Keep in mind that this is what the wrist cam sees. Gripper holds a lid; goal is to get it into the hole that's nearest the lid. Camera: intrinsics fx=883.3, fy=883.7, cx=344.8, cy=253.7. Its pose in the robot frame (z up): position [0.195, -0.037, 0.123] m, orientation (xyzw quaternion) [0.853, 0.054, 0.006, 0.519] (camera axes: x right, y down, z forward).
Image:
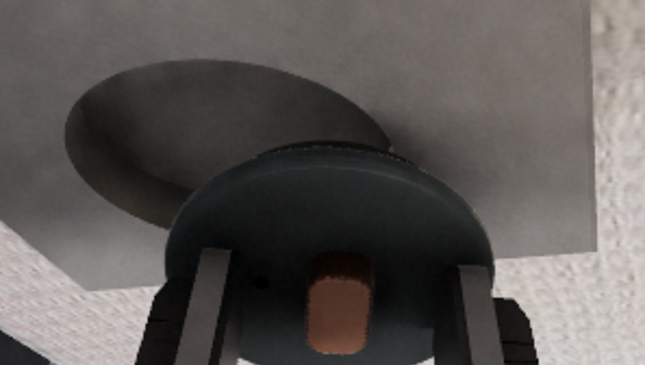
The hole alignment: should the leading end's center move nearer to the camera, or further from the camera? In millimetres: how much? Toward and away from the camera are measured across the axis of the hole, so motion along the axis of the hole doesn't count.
5.6 mm nearer
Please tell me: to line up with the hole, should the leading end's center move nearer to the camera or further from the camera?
nearer
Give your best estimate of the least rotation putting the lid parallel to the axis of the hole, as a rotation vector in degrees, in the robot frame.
[16, 1, 0]
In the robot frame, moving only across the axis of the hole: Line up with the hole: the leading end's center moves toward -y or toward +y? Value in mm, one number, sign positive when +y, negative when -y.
5.8
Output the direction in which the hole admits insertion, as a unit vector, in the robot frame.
[0.00, 0.00, -1.00]
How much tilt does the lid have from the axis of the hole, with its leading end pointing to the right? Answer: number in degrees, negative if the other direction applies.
1
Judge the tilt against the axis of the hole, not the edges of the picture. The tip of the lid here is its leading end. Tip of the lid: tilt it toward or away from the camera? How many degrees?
Toward, 16°
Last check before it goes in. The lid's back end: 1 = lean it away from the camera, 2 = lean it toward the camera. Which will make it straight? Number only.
1
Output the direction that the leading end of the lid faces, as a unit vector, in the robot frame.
[0.01, -0.27, -0.96]
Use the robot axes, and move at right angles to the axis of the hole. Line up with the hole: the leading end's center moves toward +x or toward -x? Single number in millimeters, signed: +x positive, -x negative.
-20.1
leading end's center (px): (331, 236)
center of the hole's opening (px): (233, 167)
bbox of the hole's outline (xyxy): [64, 59, 397, 244]
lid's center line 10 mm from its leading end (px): (329, 275)
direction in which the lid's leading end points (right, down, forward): [0.03, -0.73, 0.68]
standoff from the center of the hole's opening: 10.1 mm
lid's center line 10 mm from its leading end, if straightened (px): (328, 283)
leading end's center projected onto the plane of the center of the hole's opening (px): (334, 192)
